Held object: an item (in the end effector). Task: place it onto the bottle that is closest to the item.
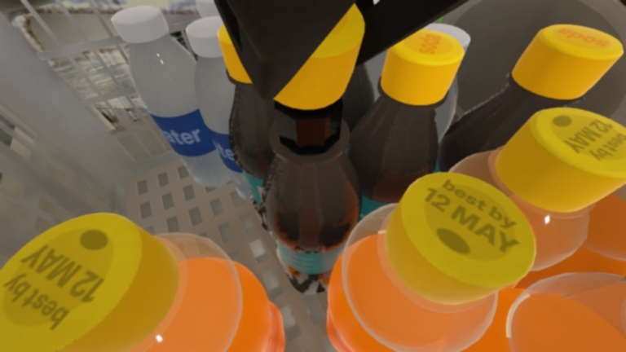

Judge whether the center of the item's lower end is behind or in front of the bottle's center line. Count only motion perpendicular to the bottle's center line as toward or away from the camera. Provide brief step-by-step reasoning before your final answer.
Bottom at (303, 73), bottle at (307, 97)
Gap along the axis ≈ 6.3 mm
Pushed straight on, it lands at (304, 91)
Its miss has a component of 5.9 px away from the viewer
Scale that way ≈ 1.82 px/mm
Offset = 5.9 / 1.82 = 3.2 mm
Answer: behind

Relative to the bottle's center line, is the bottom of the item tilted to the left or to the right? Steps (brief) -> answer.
Bottom at (303, 73)
10 mm back along its center line: (307, 45)
If it were straight, that would be at (302, 40)
The difference has a component of 4.5 px to the right
At about 3.64 px/mm, that's 4.5 / 3.64 = 1.2 mm
Its back end leans asin(1.2 / 10) = 7° that way, so its bottom points to the left
Answer: left

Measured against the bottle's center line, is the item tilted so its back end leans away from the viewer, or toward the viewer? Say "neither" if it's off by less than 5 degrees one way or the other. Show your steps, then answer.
Bottom at (303, 73)
10 mm back along its center line: (307, 45)
If it were straight, that would be at (302, 40)
The difference has a component of 3.9 px toward the viewer
At about 1.69 px/mm, that's 3.9 / 1.69 = 2.3 mm
Its back end leans asin(2.3 / 10) = 13° that way, so its bottom points away from the viewer
Answer: toward

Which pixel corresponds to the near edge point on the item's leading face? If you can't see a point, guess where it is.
(303, 109)

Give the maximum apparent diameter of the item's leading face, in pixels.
90 px

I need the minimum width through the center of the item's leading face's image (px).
66 px

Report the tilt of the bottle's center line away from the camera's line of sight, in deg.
55 degrees

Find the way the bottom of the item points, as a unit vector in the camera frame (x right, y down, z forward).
[-0.12, 0.40, 0.91]

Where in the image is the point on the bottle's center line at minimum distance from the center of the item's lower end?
(307, 79)
